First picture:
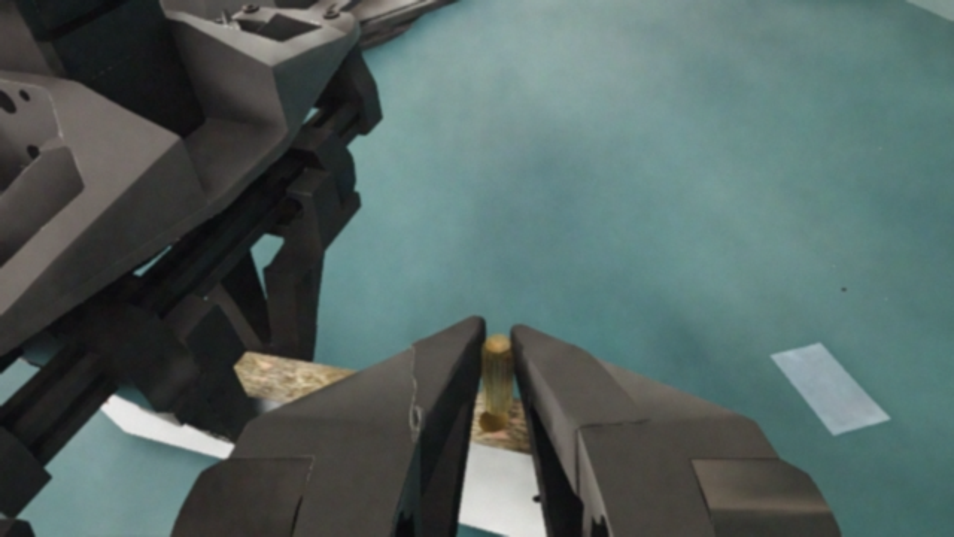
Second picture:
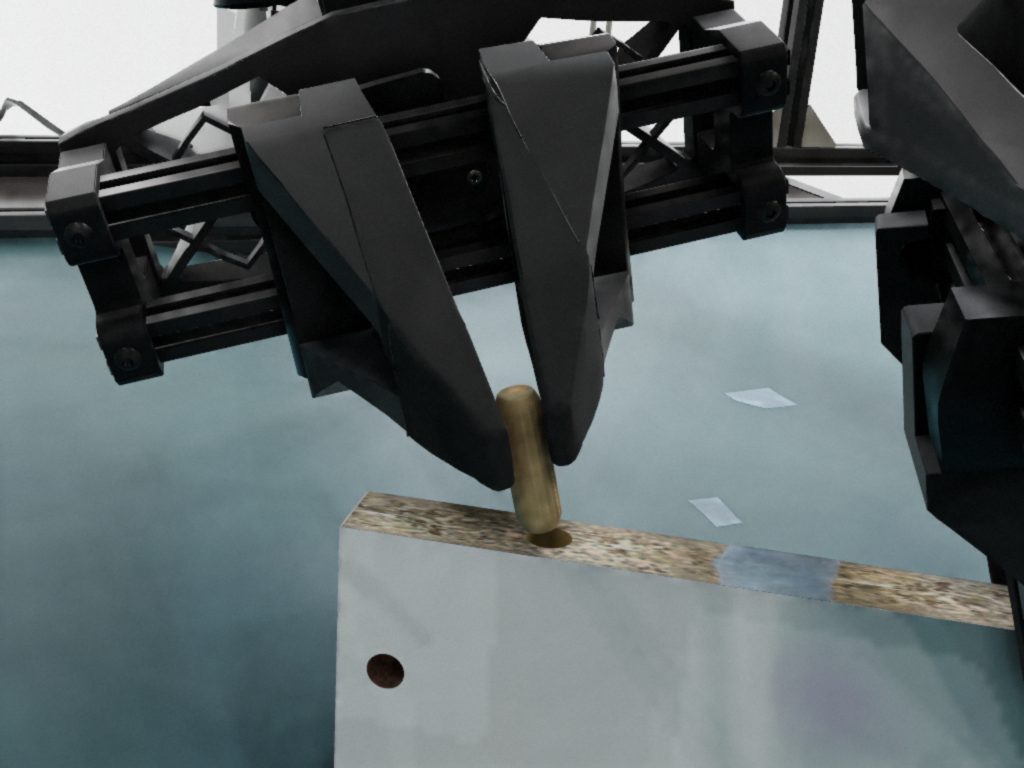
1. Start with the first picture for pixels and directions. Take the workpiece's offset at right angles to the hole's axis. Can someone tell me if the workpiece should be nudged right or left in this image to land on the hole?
It should be nudged left.

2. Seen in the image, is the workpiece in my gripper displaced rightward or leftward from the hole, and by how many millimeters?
Rightward, 2.3 mm

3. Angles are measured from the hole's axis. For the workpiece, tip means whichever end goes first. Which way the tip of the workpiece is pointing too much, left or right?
It points too much to the left.

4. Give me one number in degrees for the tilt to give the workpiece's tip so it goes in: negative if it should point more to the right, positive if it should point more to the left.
-14°

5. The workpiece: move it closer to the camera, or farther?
Closer

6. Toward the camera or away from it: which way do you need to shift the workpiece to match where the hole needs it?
Toward

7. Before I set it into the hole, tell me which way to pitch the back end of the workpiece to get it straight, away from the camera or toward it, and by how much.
Away from the camera by 6°

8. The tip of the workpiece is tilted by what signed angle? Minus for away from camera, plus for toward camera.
-6°

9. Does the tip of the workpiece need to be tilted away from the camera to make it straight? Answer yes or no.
no
